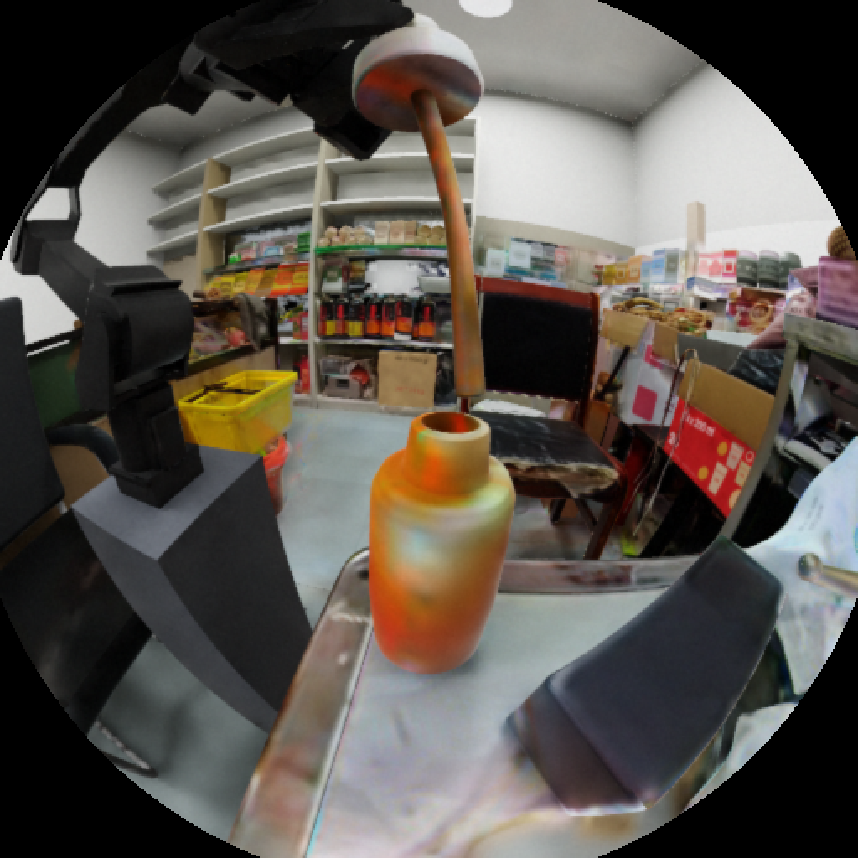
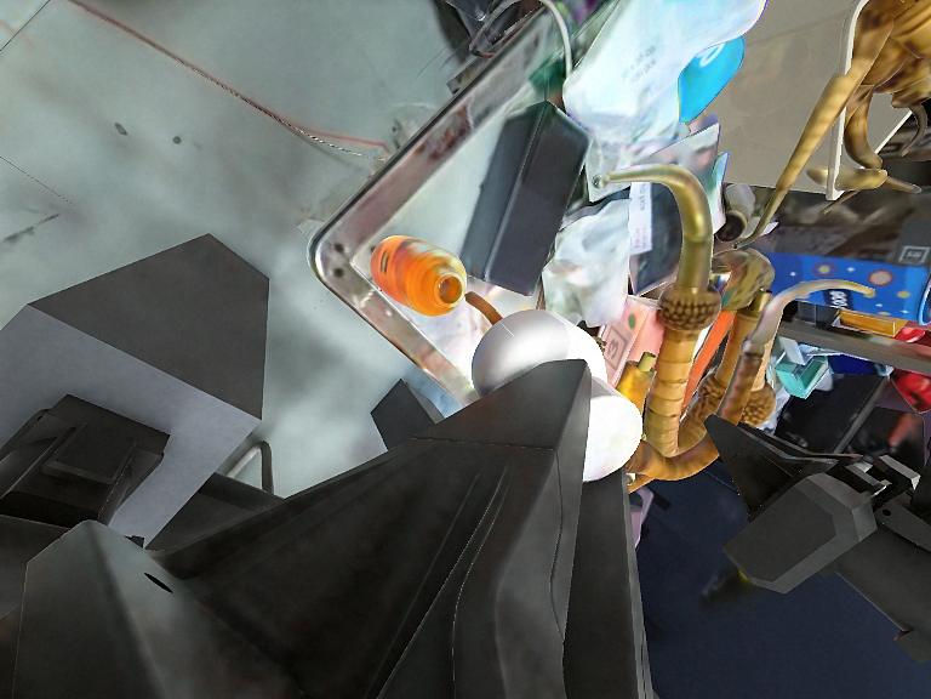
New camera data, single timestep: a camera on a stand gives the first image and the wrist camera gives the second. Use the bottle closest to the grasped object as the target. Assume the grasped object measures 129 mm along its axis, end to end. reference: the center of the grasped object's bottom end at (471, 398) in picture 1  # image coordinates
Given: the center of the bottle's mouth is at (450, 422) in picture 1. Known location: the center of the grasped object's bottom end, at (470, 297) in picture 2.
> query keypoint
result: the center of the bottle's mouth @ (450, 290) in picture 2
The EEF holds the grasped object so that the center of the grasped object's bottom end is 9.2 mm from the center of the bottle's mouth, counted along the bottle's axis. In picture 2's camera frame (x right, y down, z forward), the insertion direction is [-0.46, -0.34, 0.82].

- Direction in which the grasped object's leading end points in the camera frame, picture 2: [-0.20, -0.36, 0.91]
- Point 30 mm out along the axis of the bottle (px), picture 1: (461, 303)
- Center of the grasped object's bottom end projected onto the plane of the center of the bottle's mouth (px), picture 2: (463, 293)
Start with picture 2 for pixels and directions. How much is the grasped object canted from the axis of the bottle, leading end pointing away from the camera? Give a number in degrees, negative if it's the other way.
14
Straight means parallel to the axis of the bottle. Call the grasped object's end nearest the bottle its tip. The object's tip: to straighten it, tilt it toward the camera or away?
Toward, by 14°.
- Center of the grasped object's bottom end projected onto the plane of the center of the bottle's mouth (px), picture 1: (466, 435)
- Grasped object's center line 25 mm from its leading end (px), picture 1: (458, 289)
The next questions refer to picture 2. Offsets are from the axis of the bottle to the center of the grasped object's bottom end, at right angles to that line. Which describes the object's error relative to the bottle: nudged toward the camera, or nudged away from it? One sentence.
It's nudged away from the camera.
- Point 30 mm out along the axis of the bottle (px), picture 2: (476, 302)
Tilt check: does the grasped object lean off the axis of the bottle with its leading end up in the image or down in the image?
Up
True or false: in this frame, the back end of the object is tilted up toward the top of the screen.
False
